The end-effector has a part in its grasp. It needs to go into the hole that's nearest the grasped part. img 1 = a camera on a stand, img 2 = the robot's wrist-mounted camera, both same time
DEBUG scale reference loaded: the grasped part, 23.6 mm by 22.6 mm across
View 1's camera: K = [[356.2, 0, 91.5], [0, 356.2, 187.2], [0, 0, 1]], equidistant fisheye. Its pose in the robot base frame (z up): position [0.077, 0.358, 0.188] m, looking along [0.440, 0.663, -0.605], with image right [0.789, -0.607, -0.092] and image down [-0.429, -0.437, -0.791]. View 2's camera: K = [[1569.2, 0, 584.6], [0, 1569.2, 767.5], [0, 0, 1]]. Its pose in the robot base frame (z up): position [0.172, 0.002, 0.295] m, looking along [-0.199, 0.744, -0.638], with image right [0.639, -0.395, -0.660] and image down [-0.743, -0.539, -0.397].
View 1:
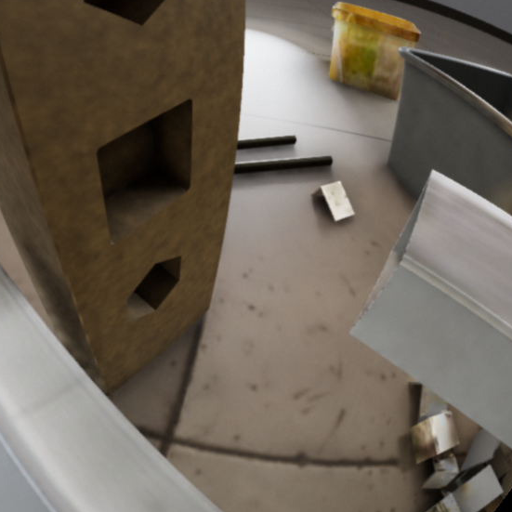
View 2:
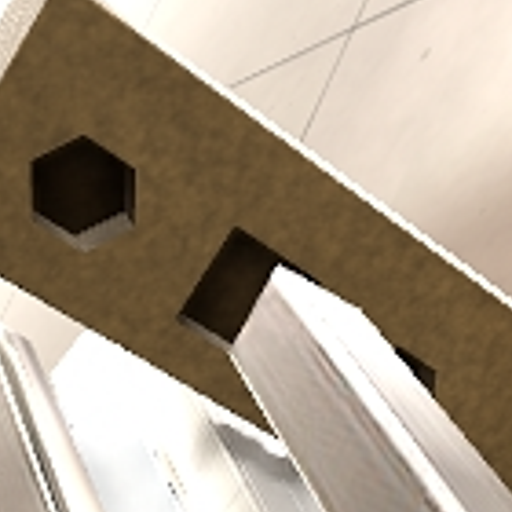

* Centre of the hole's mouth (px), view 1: (152, 172)
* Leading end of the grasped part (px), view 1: (396, 253)
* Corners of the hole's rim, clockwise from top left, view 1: (95, 149), (192, 97), (190, 188), (111, 246)
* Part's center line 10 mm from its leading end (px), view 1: (439, 281)
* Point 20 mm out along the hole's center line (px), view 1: (221, 214)
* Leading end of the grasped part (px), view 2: (295, 333)
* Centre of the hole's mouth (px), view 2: (249, 301)
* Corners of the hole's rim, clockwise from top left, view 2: (235, 224), (323, 284), (263, 374), (174, 319)
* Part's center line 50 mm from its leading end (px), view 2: (352, 413)
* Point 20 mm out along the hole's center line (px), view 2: (268, 327)
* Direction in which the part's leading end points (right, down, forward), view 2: [-0.37, -0.54, 0.76]
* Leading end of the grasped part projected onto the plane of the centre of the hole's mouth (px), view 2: (241, 263)
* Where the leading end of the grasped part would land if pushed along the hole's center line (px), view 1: (172, 133)
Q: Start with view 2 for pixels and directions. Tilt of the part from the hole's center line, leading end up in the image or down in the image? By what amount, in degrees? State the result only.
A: Down, 0.4 deg
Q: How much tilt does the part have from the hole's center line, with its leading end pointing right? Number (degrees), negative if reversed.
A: 1.4
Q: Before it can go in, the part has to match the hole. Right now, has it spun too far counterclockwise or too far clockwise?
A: counterclockwise
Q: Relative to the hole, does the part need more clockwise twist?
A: Yes.
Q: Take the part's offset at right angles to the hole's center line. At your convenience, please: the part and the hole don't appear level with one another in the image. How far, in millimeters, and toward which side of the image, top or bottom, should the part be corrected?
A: Toward the bottom, 10.2 mm
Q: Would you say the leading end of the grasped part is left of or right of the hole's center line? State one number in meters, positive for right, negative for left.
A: -0.0009
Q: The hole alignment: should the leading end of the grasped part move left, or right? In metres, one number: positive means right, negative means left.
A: 0.0009
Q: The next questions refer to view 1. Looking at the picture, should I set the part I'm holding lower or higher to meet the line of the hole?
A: lower
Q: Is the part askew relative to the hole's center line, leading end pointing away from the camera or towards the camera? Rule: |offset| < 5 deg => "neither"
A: neither
